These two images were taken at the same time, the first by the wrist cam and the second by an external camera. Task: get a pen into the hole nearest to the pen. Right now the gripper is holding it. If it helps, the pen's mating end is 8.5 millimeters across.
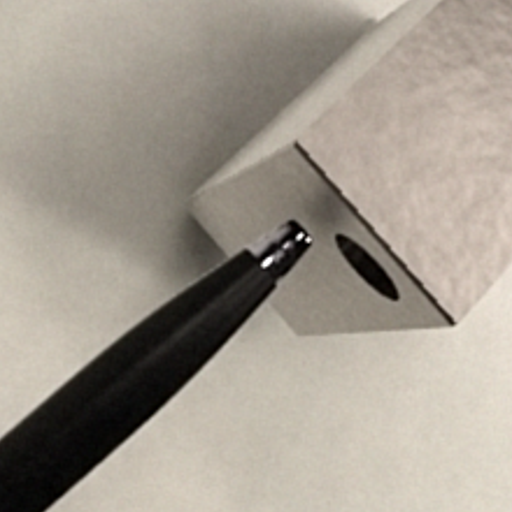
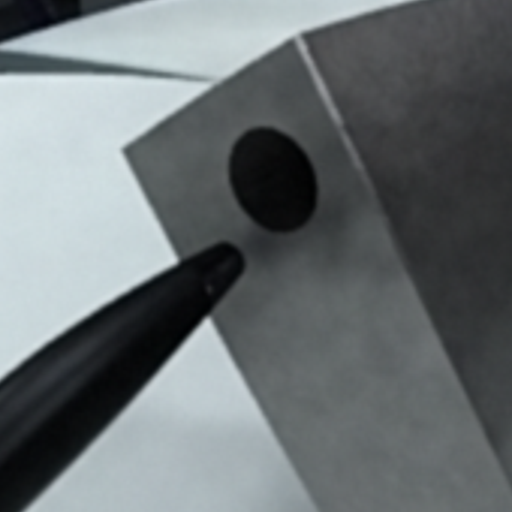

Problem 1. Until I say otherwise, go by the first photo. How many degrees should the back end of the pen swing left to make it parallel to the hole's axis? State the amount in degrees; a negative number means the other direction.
-4
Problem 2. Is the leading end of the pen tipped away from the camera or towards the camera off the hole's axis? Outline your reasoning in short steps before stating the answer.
If it were straight, the pen would be seen about 76° from end-on
It's seen about 81° from end-on
Its back end leans 81 - 76 = 5° away from the camera, so its leading end points towards the camera
Answer: Towards
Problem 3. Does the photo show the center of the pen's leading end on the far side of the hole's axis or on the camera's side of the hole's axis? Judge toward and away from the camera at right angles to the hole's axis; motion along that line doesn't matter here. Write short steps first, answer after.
The first photo: leading end at x=303, y=230, hole at x=366, y=267
The second photo: leading end at x=231, y=257, hole at x=271, y=180
Let g be the gap along the axis, d the offset away from the first photo's camera, and s the offset to the right in the first photo
s ≈ -7.7 mm
In the first photo it looks 2.2 mm out along the axis: 0.97 g + 0.26 d + 0.01 s = 2.2
In the second photo it looks 4.4 mm across the axis (down is positive): 0.99 d - 0.13 s = 4.4
Solving: g = 1.4 mm, d = 3.4 mm
Answer: Far side
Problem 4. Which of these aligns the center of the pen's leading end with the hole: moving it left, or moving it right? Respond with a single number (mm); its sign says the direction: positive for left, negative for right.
-7.7
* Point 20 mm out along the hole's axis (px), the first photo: x=232, y=408
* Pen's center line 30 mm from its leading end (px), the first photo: x=81, y=423
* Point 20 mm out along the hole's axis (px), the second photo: x=97, y=280
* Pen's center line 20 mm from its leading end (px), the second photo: x=72, y=389
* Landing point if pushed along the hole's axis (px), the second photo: x=242, y=251
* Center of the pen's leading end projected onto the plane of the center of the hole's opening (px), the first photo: x=312, y=221
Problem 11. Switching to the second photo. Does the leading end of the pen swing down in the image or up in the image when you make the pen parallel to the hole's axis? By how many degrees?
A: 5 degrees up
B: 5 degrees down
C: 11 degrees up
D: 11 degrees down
B
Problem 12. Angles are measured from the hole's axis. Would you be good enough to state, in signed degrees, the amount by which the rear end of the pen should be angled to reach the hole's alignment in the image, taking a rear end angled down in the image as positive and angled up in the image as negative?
-5°
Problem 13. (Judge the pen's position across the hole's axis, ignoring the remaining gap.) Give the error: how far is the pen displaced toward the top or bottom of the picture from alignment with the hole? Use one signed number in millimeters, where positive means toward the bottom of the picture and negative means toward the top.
+4.1 mm
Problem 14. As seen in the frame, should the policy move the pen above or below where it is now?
Above
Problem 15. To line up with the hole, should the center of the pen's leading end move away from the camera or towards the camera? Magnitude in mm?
Towards, 7.3 mm
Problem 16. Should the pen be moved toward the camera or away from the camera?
toward the camera
